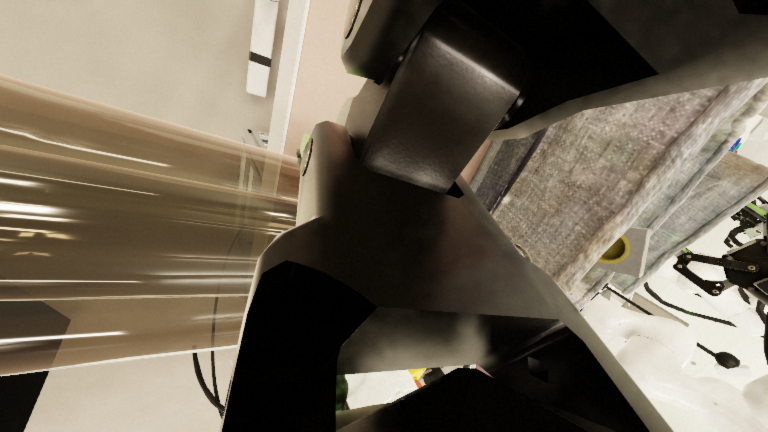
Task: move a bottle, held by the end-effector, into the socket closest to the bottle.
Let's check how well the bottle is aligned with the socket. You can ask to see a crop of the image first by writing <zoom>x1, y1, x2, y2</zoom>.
<zoom>410, 170, 660, 420</zoom>
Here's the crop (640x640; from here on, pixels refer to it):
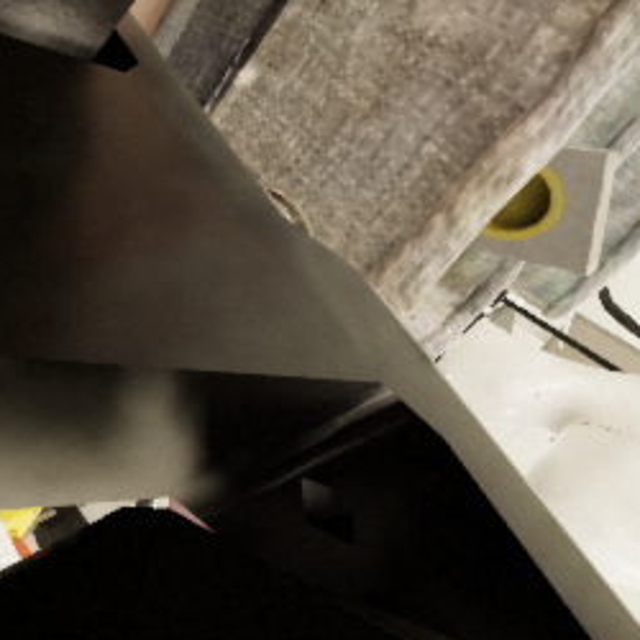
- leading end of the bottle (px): (258, 243)
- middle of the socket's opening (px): (501, 194)
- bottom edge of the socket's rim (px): (500, 231)
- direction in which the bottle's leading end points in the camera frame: [0.81, 0.16, 0.56]
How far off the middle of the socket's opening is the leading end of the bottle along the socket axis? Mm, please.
Can't tell exactly from this far: roughly 158 to 193 mm. A closer look would settle it.
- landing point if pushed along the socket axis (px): (506, 176)
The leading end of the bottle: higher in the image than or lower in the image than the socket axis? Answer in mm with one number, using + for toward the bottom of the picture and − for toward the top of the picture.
-7.2
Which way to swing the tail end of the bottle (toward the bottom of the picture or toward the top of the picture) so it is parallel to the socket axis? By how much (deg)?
Hard to tell from this view: somewhere between 1 deg up and 27 deg down. A closer look or another angle would help.
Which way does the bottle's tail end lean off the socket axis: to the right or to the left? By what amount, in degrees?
Can't tell exactly from this view: probably between 19 deg left and 9 deg right. I'd look again from closer, or from another side.
